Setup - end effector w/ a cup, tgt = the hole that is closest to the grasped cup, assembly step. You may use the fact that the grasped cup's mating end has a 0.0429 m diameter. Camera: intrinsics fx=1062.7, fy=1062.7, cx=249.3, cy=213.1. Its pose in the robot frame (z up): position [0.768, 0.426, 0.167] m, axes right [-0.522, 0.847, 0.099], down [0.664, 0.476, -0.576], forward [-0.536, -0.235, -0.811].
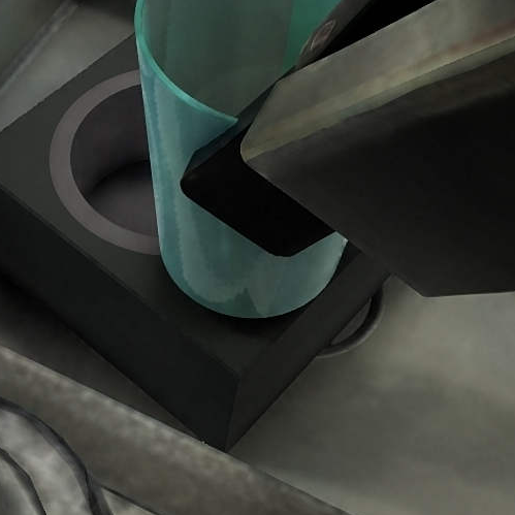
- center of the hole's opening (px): (171, 155)
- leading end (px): (250, 241)
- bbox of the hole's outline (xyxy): [70, 80, 271, 238]
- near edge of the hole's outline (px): (159, 238)
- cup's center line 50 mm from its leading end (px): (272, 81)
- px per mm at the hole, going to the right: 4.4
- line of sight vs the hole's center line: 38°
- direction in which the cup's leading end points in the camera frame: [-0.08, 0.58, 0.81]
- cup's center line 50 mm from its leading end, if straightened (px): (278, 82)
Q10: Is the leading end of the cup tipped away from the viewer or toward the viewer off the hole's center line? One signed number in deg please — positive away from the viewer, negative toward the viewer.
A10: 0
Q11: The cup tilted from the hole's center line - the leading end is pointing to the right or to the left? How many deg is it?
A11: right, 1°
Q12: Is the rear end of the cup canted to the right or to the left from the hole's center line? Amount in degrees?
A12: left, 1°
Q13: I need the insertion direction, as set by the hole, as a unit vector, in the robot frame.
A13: [0.00, 0.00, -1.00]
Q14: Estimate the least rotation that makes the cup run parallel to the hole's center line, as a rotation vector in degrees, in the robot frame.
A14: [-1, -1, 0]
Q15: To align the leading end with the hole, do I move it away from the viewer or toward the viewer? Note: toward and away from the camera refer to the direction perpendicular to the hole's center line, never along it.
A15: away
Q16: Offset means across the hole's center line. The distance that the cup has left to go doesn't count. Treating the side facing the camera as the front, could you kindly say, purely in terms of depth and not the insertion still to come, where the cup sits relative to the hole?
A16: In front of it
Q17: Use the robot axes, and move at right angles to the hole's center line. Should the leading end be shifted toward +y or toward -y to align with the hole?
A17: -y
